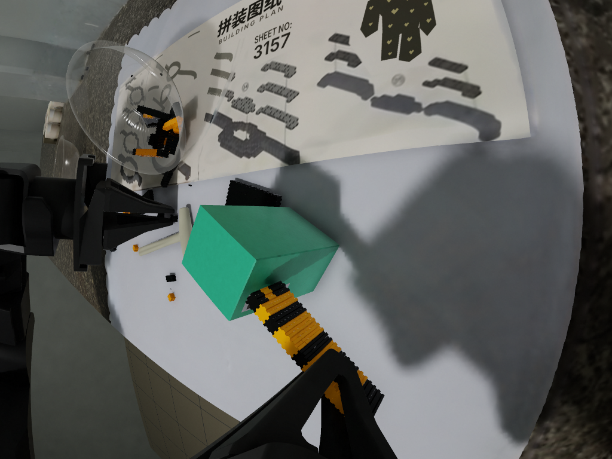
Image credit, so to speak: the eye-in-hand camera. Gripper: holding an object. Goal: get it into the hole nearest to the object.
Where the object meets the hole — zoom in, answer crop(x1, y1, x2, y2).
crop(200, 240, 360, 400)
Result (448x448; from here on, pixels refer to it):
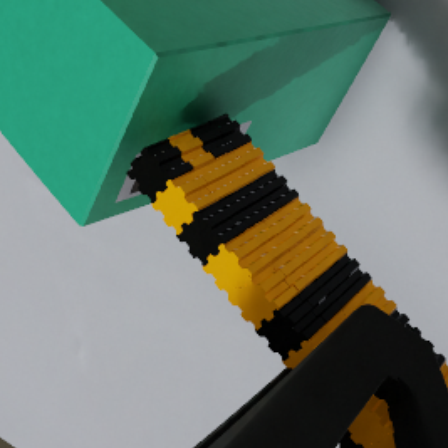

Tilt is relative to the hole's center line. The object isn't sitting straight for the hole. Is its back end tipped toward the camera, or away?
Away

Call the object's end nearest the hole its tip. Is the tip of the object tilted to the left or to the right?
The tip is tilted to the right.

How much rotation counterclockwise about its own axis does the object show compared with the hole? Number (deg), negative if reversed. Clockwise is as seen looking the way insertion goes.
-1

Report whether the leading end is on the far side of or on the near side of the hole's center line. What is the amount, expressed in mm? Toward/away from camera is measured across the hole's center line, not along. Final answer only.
13.4 mm to the near side

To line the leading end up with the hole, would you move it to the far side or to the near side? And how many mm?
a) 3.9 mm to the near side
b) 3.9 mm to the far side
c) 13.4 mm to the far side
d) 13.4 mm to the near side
c

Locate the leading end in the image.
(177, 140)

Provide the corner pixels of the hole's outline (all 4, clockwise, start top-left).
(146, 155), (240, 127), (221, 163), (128, 194)

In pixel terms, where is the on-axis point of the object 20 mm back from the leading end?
(254, 232)

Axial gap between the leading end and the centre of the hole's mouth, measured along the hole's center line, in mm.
2.3 mm

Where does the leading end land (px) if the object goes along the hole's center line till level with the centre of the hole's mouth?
(169, 131)

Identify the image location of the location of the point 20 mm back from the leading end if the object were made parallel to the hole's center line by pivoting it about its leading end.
(260, 219)
